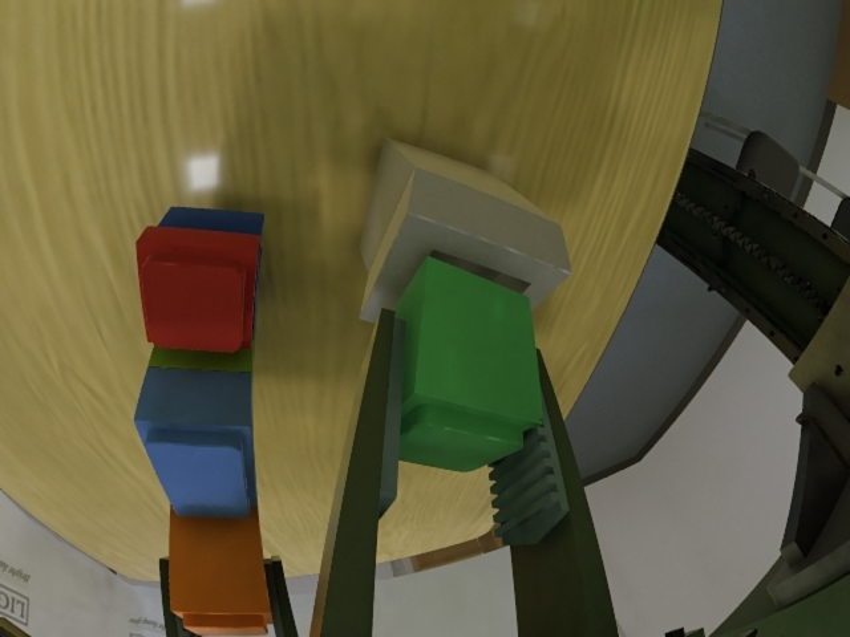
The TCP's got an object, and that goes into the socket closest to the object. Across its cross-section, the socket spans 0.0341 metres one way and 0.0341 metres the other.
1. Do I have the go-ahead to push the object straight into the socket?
No. Tilt the object's tail end 4° to the far side, pivoting on its leading end. Roll it 4° counterclockwise, as seen from its tail end. Move the object 2.1 mm right and 9.5 mm to the far side. Then push it straight in.
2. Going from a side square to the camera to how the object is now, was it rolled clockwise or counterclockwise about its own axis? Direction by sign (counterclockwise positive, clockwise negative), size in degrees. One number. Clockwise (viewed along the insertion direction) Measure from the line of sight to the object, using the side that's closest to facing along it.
-27
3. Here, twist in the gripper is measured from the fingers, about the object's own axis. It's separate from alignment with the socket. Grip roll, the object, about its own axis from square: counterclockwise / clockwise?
Clockwise
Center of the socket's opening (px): [460, 297]
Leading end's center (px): [453, 310]
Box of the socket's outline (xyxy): [396, 249, 531, 333]
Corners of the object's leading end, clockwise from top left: [427, 255], [529, 297], [472, 351], [384, 322]
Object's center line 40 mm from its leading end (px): [448, 440]
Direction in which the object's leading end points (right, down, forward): [0.07, -0.78, 0.62]
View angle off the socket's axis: 53°
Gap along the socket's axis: 12.2 mm
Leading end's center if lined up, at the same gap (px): [459, 328]
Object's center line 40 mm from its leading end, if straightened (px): [446, 443]
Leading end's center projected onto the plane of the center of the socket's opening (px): [454, 278]
